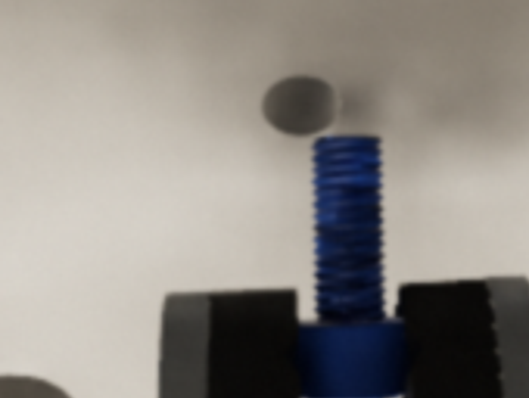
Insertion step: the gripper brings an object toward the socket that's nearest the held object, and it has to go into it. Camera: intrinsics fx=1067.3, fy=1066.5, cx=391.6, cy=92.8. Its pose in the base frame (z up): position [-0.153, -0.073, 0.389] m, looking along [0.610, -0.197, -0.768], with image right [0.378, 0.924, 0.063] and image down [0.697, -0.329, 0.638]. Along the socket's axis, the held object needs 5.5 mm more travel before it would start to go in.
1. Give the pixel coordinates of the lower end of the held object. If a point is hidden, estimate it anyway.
(346, 138)

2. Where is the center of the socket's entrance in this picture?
(301, 107)

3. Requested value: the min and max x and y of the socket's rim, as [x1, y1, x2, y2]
[263, 77, 339, 135]

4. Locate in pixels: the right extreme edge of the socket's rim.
(340, 106)

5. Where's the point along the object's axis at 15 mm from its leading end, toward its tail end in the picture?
(349, 271)

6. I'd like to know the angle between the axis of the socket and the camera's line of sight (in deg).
40

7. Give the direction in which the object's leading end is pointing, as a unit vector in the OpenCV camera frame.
[-0.03, -0.99, 0.14]

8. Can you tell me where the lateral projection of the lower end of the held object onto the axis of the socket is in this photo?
(301, 138)

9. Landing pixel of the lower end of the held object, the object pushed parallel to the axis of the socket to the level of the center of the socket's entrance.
(345, 107)

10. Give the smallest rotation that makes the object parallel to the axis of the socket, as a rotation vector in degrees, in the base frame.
[-17, -39, 0]

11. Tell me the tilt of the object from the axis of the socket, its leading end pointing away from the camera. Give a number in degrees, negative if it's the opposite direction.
-42

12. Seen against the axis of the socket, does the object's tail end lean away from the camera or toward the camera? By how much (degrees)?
42° away

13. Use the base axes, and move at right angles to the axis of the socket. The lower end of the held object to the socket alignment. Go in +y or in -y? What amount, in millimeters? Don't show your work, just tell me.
5 mm -y

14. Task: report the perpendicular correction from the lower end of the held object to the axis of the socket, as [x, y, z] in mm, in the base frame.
[-2.2, -4.7, 0.0]

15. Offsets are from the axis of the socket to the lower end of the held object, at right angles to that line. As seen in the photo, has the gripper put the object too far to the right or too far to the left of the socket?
It has put it too far to the right.

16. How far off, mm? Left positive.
-5 mm
